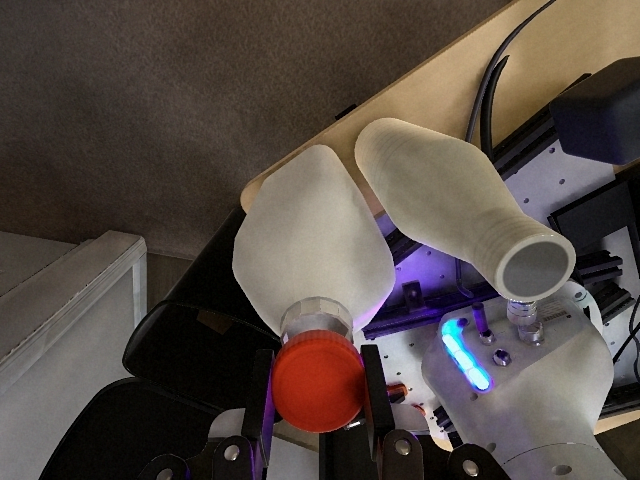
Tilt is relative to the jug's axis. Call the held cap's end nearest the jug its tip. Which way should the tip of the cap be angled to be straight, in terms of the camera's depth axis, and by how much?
Toward the camera, 20°

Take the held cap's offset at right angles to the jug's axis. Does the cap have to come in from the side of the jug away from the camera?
Yes
